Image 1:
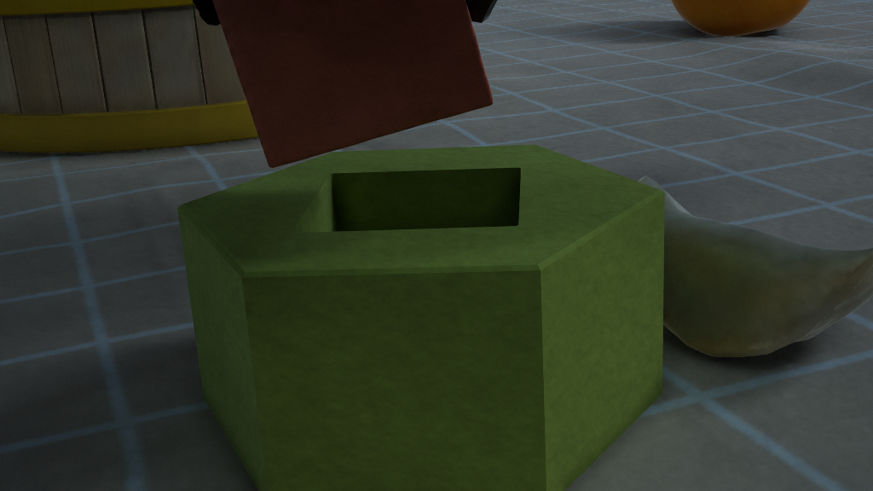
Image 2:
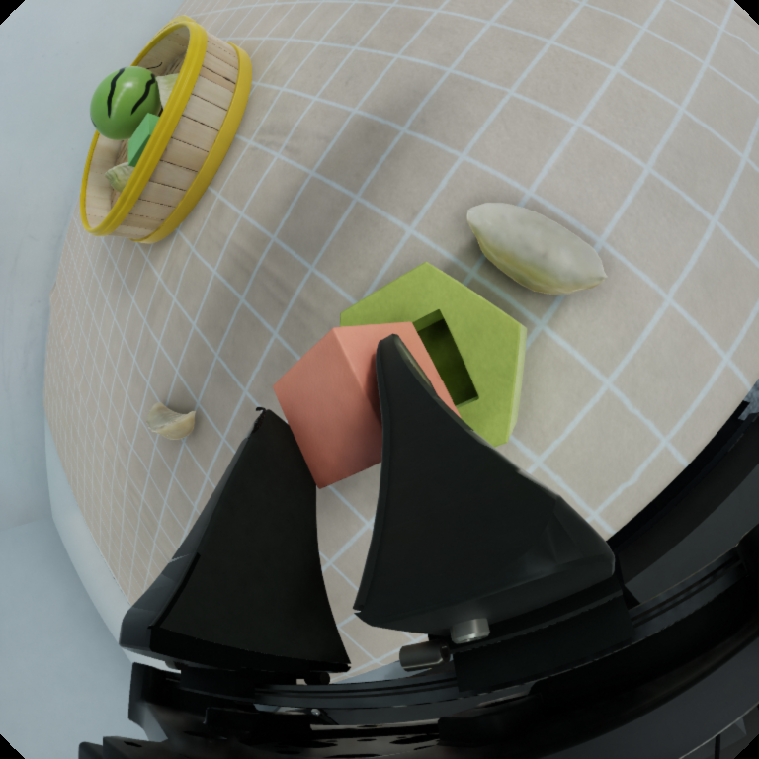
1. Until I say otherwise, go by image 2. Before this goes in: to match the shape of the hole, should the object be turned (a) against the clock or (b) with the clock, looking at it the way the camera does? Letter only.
b

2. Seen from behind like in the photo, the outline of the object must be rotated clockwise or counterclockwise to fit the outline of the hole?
clockwise

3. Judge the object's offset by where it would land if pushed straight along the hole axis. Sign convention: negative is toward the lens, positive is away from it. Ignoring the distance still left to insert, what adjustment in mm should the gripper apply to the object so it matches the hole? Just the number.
-2.6

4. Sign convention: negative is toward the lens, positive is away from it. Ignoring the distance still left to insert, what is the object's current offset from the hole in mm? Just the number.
2.6

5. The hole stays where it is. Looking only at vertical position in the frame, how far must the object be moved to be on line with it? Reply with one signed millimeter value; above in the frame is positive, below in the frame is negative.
+4.8 mm

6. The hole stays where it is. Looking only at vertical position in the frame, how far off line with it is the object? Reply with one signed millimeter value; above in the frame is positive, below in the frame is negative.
-4.8 mm

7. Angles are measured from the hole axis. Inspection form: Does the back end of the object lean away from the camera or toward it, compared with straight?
The back end leans 13° away from the camera.

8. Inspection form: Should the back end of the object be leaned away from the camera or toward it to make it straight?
The back end should be leaned 13° toward the camera.
